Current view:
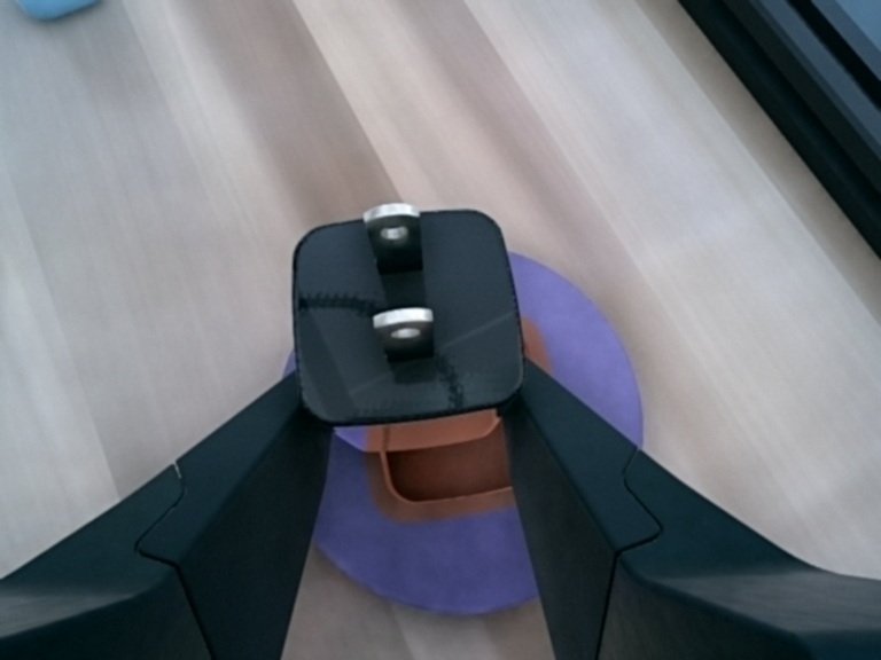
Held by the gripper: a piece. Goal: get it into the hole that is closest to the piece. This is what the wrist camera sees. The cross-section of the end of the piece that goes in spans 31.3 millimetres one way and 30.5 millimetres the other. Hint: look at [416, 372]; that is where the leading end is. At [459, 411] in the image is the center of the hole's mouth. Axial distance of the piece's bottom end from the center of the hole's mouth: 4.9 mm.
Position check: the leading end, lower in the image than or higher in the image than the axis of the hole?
higher
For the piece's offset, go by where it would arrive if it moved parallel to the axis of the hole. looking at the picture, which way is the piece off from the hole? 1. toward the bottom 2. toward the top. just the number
2
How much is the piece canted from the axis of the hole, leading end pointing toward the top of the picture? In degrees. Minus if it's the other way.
-1.4
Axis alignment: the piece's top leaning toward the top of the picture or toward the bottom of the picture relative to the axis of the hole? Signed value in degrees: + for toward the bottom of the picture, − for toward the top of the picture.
-1.4
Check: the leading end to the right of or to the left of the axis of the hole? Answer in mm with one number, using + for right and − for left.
-8.7
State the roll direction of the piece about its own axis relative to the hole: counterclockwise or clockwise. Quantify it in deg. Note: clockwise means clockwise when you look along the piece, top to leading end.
clockwise, 2.5°
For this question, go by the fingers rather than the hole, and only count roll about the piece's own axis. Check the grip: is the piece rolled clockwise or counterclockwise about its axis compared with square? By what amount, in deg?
counterclockwise, 5.1°
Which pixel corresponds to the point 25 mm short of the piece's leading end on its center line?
[410, 337]
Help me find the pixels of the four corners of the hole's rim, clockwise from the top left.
[365, 346], [525, 321], [559, 481], [387, 511]
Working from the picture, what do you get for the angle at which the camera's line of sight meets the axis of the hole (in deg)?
7.7°
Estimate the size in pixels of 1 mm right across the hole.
4.8
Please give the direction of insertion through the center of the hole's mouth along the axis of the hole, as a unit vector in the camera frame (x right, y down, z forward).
[0.00, 0.27, 0.96]
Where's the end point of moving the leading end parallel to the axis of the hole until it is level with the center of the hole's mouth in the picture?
[417, 376]
